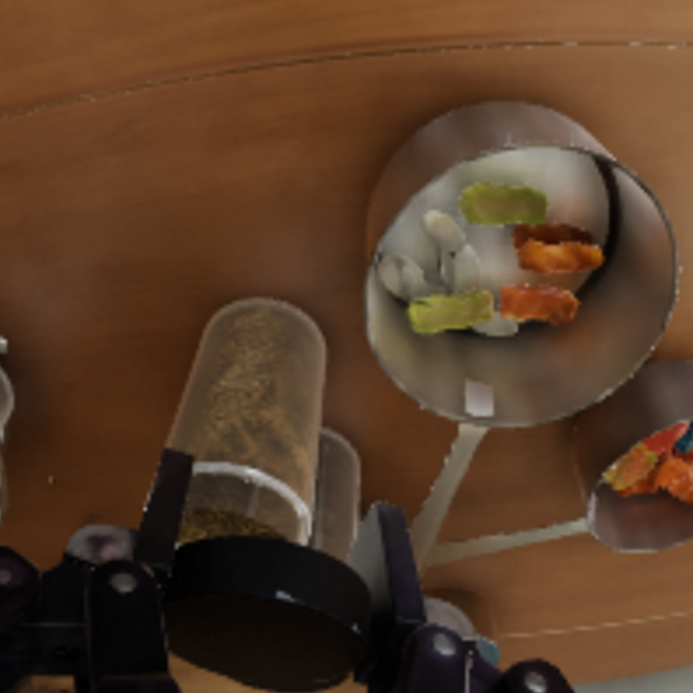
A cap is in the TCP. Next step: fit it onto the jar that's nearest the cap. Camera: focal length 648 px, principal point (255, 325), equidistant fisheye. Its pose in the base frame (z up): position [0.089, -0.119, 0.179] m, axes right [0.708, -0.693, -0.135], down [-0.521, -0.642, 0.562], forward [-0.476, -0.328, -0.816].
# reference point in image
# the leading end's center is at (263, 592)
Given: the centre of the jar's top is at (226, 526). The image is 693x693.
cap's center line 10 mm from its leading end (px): (256, 635)
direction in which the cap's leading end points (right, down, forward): [0.15, -0.61, 0.77]
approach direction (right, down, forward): [0.13, -0.56, 0.82]
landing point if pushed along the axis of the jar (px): (278, 493)
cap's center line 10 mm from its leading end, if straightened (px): (257, 633)
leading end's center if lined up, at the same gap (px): (206, 619)
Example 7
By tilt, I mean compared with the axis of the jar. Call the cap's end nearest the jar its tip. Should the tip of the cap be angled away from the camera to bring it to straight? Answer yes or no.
yes
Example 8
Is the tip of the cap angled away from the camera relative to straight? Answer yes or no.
no
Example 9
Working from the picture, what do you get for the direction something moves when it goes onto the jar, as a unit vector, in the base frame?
[0.00, 0.00, -1.00]
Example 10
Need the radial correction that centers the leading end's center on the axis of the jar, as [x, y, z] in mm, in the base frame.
[-19.8, -1.7, 0.0]
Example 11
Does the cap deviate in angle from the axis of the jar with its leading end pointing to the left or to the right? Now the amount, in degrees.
right, 1°
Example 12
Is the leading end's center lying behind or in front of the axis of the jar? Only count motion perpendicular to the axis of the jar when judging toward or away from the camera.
in front
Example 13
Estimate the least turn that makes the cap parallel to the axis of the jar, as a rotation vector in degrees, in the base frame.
[-2, 3, 0]
